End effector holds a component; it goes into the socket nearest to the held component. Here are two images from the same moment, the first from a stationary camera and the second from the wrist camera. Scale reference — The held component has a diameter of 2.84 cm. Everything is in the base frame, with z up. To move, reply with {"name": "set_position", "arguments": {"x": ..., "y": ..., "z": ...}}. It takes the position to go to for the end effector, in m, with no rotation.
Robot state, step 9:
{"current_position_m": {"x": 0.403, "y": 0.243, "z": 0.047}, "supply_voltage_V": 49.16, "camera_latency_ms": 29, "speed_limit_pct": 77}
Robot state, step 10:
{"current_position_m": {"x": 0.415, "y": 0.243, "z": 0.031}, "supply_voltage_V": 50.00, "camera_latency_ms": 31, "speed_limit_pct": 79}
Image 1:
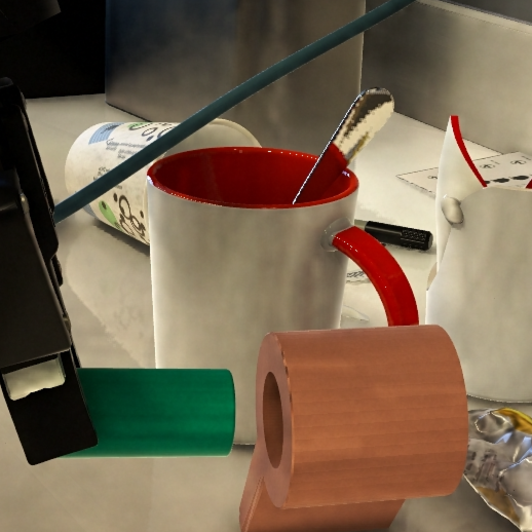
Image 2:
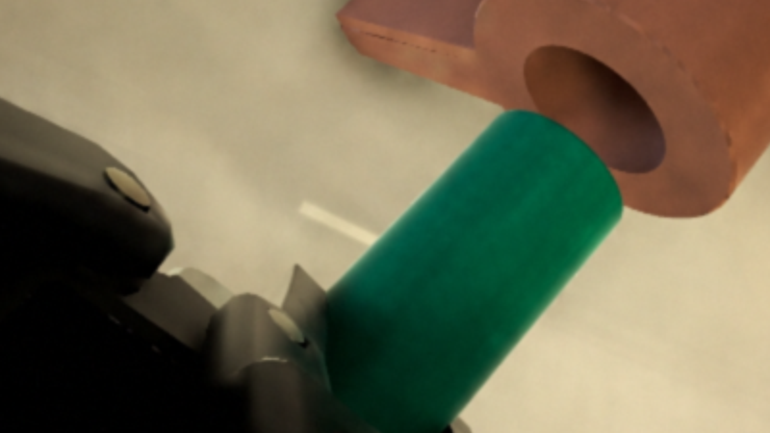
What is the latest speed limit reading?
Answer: 79%
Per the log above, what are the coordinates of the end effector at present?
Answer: {"x": 0.415, "y": 0.243, "z": 0.031}
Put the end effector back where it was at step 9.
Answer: {"name": "set_position", "arguments": {"x": 0.403, "y": 0.243, "z": 0.047}}
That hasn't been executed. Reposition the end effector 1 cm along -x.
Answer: {"name": "set_position", "arguments": {"x": 0.405, "y": 0.243, "z": 0.031}}
